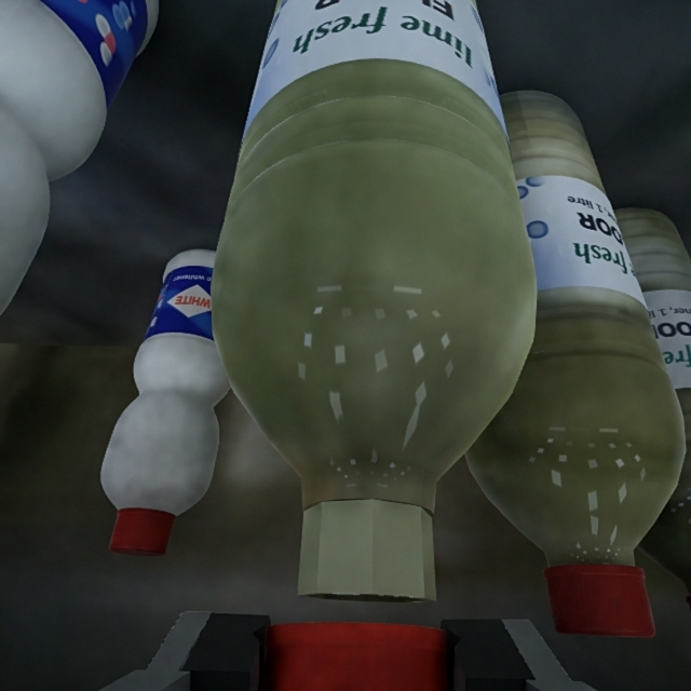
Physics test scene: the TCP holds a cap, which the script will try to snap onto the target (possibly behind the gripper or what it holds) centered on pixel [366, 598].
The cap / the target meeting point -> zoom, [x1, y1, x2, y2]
[280, 441, 530, 691]
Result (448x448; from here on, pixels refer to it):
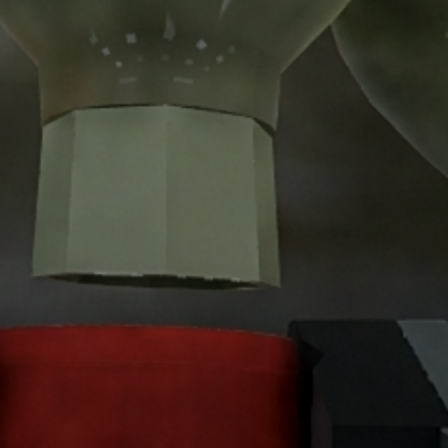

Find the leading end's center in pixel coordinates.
(135, 339)

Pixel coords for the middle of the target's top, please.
(154, 282)

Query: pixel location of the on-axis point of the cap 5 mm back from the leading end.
(135, 401)

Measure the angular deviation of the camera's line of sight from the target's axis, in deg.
87°

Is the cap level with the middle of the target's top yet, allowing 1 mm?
no

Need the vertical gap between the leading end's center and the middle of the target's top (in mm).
5.0 mm

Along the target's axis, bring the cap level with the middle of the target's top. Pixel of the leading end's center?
(136, 280)

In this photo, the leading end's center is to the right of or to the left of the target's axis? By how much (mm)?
left, 1.8 mm

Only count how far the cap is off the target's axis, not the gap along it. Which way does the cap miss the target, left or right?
left

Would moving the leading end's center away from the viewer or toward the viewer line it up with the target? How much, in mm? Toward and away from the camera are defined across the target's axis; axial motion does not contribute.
Can't tell exactly from this view: somewhere between 8.0 mm toward and 6.0 mm away. A closer look or another angle would help.

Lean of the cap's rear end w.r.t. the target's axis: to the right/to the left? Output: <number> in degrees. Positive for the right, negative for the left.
1

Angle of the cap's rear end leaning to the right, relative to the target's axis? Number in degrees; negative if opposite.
1

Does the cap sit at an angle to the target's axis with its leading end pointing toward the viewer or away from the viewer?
away

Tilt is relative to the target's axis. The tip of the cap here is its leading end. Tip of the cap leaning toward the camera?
No
